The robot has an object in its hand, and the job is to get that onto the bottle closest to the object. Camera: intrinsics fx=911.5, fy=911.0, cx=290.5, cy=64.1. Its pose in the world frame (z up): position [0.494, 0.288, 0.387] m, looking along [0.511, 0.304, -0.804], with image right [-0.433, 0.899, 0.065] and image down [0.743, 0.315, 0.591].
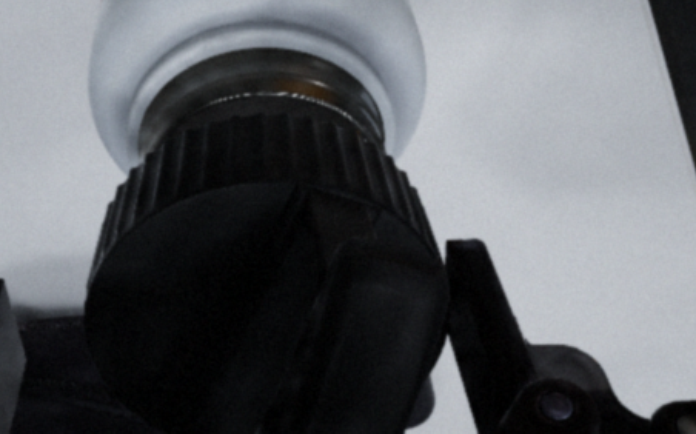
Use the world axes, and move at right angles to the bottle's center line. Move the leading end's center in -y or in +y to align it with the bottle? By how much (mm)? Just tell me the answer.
3.4 mm +y

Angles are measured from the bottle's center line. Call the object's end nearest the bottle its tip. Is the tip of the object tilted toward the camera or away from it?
away

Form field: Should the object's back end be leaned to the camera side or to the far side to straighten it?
The back end should be leaned 7.8° to the far side.

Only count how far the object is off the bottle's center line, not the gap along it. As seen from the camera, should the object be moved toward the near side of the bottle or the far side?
far

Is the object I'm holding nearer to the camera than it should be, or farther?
It's nearer than it should be.

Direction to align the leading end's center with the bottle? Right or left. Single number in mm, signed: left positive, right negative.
-0.6

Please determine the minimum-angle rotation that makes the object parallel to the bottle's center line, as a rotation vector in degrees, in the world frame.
[-4, 7, 0]

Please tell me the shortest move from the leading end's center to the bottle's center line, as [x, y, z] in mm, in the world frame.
[5.5, 3.4, 0.0]
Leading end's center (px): [265, 250]
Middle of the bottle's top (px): [264, 187]
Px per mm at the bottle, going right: 4.2
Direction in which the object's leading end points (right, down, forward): [-0.06, -0.48, 0.88]
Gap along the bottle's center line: 25.3 mm
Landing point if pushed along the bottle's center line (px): [261, 167]
